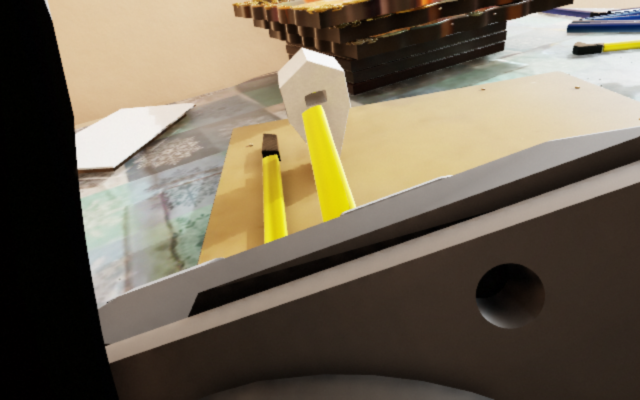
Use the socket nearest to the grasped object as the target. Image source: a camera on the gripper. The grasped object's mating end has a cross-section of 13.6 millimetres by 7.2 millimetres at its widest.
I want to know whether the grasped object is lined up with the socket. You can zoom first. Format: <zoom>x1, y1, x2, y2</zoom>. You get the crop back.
<zoom>260, 40, 360, 140</zoom>
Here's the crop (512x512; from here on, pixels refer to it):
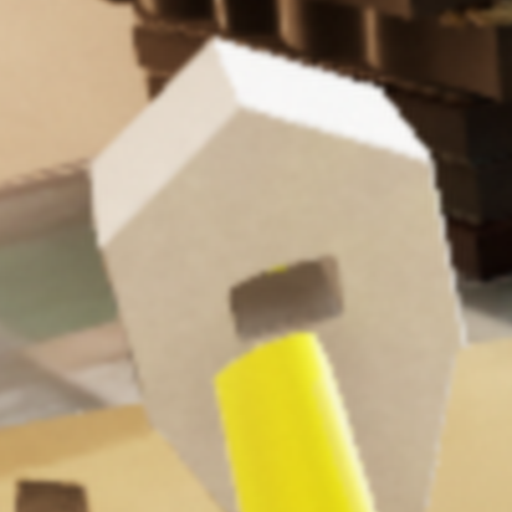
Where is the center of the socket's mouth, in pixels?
[287, 297]
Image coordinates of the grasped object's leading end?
[270, 372]
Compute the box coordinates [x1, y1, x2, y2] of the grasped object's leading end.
[213, 331, 331, 418]
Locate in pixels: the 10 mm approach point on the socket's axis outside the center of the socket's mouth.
[295, 320]
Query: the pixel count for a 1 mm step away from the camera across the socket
7.8
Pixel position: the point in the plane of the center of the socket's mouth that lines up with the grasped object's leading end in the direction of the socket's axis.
[252, 316]
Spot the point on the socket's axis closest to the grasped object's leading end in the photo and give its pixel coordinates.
[307, 351]
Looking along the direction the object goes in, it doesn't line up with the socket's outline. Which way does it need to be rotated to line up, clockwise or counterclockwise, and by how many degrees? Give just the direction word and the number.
clockwise 13
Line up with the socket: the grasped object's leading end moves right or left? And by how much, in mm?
Right, 4.9 mm
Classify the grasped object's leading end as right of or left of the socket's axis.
Left
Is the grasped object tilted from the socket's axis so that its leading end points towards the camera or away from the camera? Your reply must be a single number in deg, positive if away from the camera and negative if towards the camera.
-7
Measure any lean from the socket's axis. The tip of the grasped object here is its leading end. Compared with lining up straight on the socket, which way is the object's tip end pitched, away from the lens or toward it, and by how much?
Toward the lens, 7°
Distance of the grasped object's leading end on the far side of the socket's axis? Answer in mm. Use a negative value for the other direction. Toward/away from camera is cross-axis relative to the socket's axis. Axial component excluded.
0.8
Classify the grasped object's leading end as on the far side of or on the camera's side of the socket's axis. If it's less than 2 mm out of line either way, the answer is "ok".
ok
